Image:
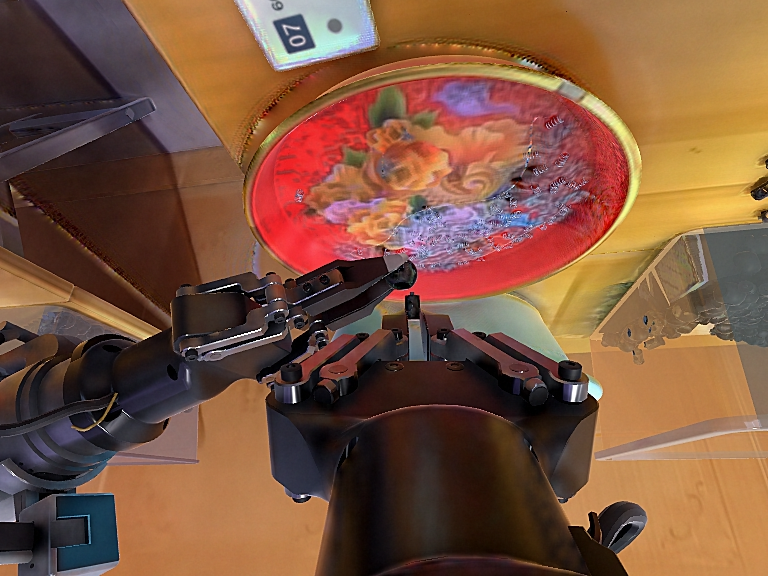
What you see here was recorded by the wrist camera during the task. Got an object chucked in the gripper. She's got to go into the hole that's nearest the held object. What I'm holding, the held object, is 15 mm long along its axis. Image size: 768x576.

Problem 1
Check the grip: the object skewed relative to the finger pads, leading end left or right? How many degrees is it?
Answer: 0 degrees
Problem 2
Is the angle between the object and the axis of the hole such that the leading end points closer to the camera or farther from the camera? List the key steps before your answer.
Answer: If it were straight, the object would be seen about 65° from end-on
It's seen about 82° from end-on
Its back end leans 82 - 65 = 17° farther from the camera, so its leading end points closer to the camera
Final answer: Closer
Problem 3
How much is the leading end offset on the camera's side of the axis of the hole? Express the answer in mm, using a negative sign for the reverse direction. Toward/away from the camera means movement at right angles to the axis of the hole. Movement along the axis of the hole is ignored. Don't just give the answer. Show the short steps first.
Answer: Leading end at (412, 292), hole at (401, 285)
Gap along the axis ≈ 3.0 mm
Pushed straight in, it lands at (411, 287)
Its miss has a component of 1.7 px farther from the camera
Scale that way ≈ 0.78 px/mm
Offset = 1.7 / 0.78 = 2.2 mm
Final answer: -2.2
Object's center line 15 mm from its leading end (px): (412, 319)
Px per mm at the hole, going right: 1.8
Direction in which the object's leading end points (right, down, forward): [-0.01, -0.99, 0.16]
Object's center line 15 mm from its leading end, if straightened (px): (413, 317)
